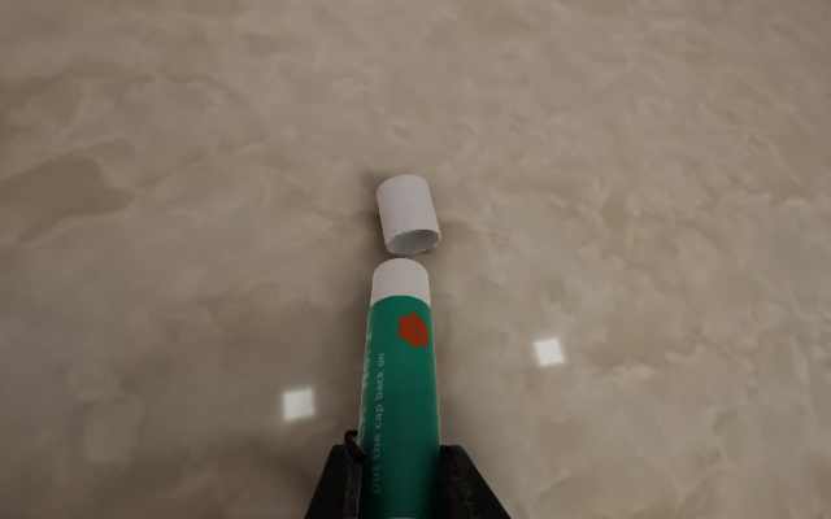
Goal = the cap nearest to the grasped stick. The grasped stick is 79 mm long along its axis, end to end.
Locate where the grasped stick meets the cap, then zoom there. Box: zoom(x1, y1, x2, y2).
zoom(220, 179, 560, 519)
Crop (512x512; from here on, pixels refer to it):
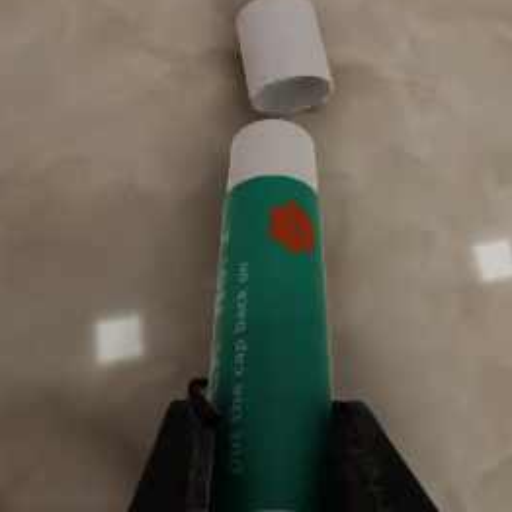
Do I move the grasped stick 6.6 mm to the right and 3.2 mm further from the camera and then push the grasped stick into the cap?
No. Tilt the grasped stick's back end 8° to the right and 25° further from the camera, pivoting on its leading end. Then make that move, and slide it straight in.
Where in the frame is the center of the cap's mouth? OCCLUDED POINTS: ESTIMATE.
(292, 95)
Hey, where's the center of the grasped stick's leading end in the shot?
(272, 147)
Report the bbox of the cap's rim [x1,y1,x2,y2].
[252, 76, 331, 112]
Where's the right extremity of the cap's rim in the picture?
(331, 86)
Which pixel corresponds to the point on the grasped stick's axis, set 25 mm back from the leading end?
(272, 245)
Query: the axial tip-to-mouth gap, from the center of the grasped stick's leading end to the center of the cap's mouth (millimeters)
12.8
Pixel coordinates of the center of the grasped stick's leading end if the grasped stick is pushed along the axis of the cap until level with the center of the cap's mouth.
(262, 95)
